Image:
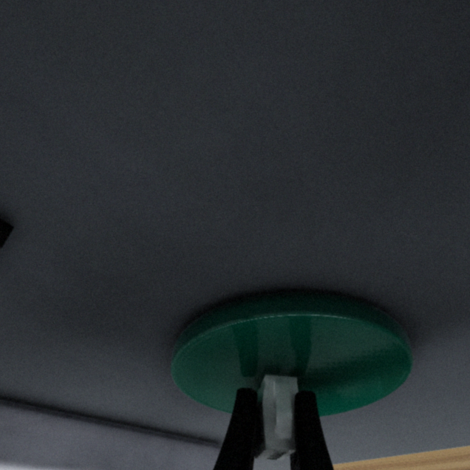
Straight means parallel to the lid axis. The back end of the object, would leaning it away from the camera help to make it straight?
No
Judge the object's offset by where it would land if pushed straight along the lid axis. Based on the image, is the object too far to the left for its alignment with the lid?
Yes
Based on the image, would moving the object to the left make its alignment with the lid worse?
Yes
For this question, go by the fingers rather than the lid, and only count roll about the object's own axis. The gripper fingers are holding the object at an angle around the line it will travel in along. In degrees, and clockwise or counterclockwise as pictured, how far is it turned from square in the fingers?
9 degrees, clockwise
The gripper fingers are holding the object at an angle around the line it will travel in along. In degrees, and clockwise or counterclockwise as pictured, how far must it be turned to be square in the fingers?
9 degrees, counterclockwise
